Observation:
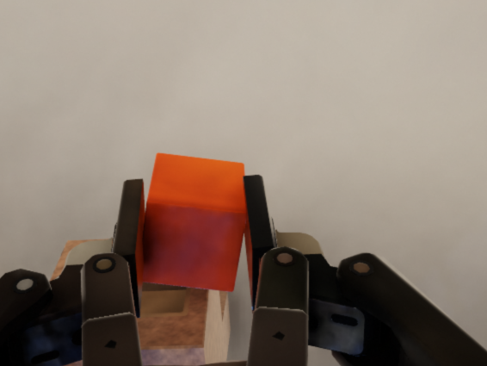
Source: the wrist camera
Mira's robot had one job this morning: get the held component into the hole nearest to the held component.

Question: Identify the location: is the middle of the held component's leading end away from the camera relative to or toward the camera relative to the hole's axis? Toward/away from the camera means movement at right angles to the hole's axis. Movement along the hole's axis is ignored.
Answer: Toward

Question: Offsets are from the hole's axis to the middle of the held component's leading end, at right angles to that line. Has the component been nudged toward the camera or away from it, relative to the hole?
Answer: Toward it
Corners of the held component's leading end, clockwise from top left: (147, 224), (232, 234), (233, 293), (137, 282)
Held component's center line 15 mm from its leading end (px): (193, 218)
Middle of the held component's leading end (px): (188, 256)
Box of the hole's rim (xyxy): [85, 250, 191, 315]

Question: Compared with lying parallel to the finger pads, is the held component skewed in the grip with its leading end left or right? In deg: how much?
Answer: 8.5° left
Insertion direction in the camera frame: [0.08, 0.95, 0.31]
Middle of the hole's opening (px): (141, 280)

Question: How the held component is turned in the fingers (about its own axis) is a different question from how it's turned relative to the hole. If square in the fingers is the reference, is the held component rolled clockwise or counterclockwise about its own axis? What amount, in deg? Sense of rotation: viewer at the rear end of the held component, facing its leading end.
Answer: 2.8° clockwise
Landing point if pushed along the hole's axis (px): (192, 292)

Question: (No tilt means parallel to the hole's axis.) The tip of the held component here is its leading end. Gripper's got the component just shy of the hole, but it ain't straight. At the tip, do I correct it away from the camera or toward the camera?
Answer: Toward

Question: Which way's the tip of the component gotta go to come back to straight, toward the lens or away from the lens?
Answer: Toward
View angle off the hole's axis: 52.6°

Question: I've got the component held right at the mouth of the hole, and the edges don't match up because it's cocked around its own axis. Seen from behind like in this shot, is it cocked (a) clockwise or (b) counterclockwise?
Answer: b

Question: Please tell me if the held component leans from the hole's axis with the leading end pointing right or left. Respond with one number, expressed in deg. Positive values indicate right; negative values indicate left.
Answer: -12.1

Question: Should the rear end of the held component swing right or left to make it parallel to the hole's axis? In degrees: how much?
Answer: 12.1° left
